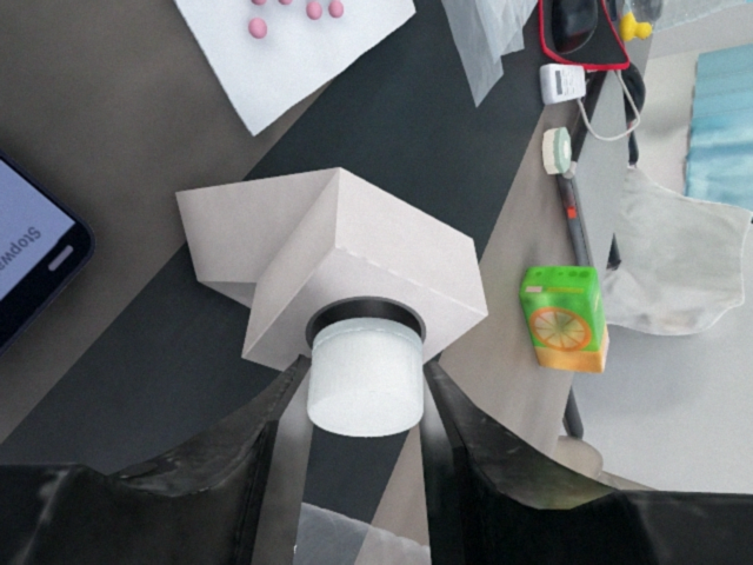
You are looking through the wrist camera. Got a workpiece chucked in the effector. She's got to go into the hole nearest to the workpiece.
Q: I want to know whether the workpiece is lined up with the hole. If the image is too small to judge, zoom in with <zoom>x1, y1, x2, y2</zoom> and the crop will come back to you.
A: <zoom>270, 250, 450, 430</zoom>
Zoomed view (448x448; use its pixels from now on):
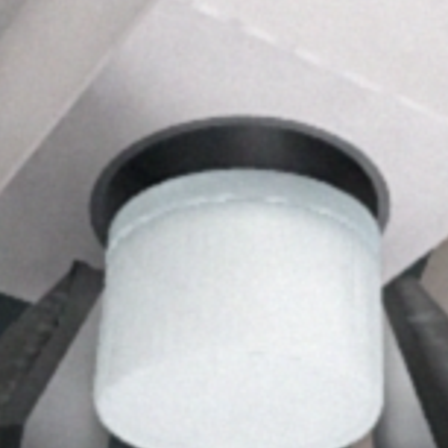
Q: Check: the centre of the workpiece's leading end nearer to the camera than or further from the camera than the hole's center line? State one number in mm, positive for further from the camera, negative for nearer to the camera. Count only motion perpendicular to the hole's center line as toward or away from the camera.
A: 1.9
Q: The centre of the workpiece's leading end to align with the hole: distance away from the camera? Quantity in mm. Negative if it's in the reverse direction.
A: -1.9
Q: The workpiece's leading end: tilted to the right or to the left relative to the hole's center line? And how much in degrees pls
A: 1° right
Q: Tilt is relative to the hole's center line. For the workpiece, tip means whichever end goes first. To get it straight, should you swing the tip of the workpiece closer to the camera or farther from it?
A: farther
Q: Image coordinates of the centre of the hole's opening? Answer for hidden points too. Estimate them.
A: x=239, y=215
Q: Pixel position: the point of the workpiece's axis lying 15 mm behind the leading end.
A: x=240, y=365
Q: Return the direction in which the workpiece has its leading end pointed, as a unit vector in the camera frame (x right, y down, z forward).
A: [0.01, -0.79, 0.61]
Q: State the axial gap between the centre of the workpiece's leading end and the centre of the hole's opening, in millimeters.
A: 3.0
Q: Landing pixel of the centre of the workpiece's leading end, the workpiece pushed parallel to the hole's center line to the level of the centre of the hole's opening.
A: x=244, y=224
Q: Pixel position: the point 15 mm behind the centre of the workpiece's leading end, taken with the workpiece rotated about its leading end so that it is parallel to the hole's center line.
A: x=243, y=359
